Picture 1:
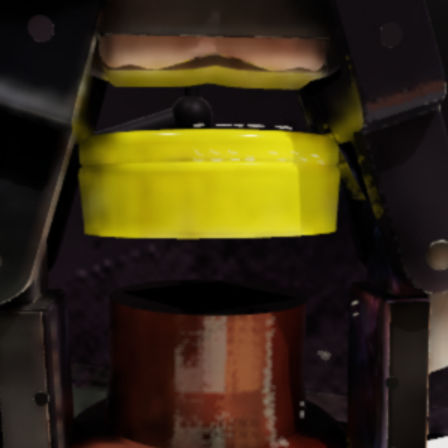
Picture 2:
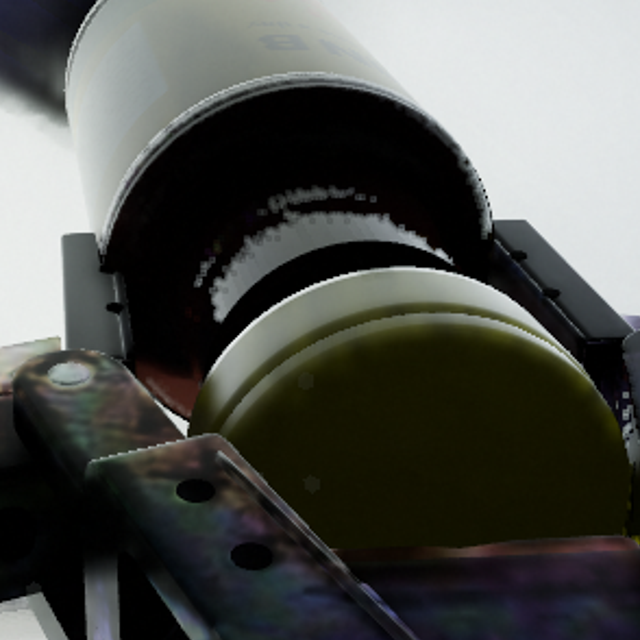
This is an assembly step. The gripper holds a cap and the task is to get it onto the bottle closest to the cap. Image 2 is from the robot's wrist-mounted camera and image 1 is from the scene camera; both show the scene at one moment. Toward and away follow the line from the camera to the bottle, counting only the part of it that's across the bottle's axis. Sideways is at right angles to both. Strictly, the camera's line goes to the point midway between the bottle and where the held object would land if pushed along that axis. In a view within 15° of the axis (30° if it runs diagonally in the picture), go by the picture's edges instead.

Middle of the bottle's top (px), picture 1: [208, 295]
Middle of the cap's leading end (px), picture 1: [211, 230]
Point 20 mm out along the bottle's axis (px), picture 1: [210, 171]
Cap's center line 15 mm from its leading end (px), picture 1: [210, 133]
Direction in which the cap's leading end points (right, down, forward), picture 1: [0.01, 0.98, 0.18]
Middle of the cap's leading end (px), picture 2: [379, 446]
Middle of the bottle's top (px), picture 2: [351, 376]
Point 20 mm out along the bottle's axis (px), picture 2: [406, 486]
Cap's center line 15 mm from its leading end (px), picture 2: [422, 535]
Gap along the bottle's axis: 10.8 mm
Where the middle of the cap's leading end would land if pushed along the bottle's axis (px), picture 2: [351, 390]
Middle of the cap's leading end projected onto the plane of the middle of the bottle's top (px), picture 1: [210, 297]
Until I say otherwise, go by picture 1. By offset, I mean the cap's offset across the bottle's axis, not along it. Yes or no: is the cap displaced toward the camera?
Yes
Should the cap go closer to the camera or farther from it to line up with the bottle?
Farther
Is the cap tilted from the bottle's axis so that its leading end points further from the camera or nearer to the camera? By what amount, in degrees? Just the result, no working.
Nearer, 2°
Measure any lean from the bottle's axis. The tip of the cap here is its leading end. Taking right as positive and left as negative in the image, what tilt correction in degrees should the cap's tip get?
-2°
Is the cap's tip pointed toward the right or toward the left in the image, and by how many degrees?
Toward the right, 2°
